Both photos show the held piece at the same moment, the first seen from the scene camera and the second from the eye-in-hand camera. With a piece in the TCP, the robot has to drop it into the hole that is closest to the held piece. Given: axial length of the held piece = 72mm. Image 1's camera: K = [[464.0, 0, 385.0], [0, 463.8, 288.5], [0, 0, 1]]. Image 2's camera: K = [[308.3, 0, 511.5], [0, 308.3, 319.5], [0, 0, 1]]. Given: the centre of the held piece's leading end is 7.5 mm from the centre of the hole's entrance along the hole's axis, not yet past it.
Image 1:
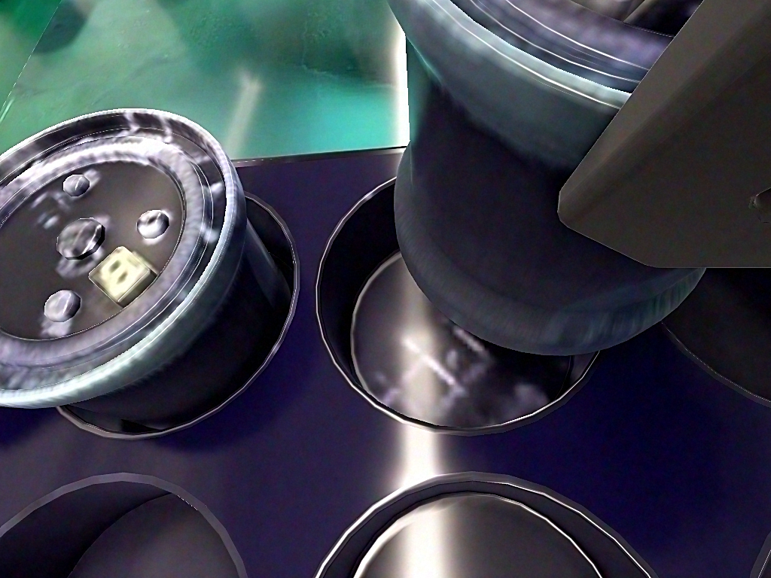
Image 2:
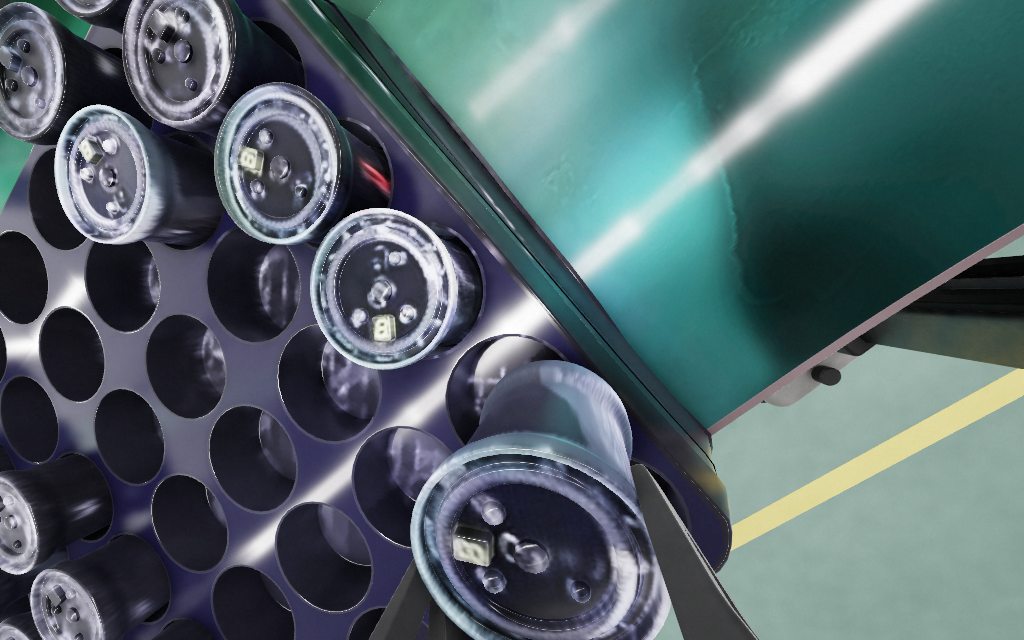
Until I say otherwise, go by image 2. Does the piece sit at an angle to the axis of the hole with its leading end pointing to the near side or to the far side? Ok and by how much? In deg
near side, 6°
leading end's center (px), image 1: [537, 217]
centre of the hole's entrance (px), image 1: [456, 280]
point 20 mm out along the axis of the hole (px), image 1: [457, 237]
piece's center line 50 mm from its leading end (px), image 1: [622, 43]
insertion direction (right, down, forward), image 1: [0.12, 0.45, 0.88]
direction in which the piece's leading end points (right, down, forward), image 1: [0.05, 0.37, 0.93]
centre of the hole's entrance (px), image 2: [511, 403]
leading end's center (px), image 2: [553, 426]
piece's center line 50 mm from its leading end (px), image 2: [540, 504]
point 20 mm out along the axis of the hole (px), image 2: [502, 418]
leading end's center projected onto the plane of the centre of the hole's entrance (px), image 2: [554, 420]
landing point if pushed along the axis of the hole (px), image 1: [533, 234]
